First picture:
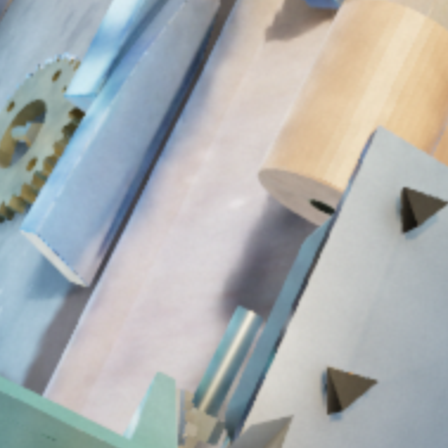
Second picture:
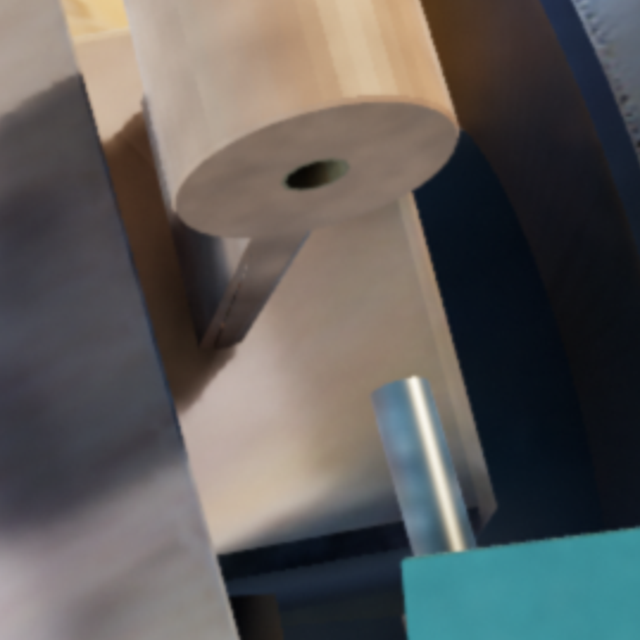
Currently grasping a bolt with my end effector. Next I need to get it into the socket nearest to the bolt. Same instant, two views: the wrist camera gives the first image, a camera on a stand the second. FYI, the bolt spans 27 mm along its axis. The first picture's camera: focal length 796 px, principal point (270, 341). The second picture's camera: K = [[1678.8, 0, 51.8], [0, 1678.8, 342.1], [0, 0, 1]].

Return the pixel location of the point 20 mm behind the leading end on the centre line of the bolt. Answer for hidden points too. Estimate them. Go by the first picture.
(206, 402)

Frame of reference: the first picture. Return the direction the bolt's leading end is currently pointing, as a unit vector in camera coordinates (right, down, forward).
[0.44, -0.90, 0.09]

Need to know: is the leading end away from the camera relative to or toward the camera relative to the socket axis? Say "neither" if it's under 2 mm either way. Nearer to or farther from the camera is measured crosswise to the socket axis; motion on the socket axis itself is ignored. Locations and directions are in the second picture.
toward

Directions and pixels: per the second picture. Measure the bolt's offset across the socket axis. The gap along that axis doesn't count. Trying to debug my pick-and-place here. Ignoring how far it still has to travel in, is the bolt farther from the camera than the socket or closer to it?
Closer

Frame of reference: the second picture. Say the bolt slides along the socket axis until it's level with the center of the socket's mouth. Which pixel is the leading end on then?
(331, 146)

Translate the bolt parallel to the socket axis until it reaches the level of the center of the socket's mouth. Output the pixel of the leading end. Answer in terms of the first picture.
(310, 193)

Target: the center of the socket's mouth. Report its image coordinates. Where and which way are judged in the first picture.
(323, 207)

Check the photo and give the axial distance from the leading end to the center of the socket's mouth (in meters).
0.0275 m

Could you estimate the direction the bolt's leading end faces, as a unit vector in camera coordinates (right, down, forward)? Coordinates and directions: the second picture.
[-0.19, -0.92, 0.34]

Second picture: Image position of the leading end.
(399, 388)

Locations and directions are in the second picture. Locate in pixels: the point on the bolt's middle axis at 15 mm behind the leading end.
(439, 532)

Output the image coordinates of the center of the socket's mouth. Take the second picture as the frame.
(315, 175)

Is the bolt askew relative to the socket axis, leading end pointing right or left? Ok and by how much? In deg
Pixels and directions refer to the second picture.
0 degrees

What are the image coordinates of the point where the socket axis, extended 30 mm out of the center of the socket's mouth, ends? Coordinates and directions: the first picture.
(261, 334)

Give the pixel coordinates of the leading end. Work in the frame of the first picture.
(250, 312)

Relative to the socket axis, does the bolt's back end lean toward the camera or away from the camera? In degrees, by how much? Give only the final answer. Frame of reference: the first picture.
0 degrees

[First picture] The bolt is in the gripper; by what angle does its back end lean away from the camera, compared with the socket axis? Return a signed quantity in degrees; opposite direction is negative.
0
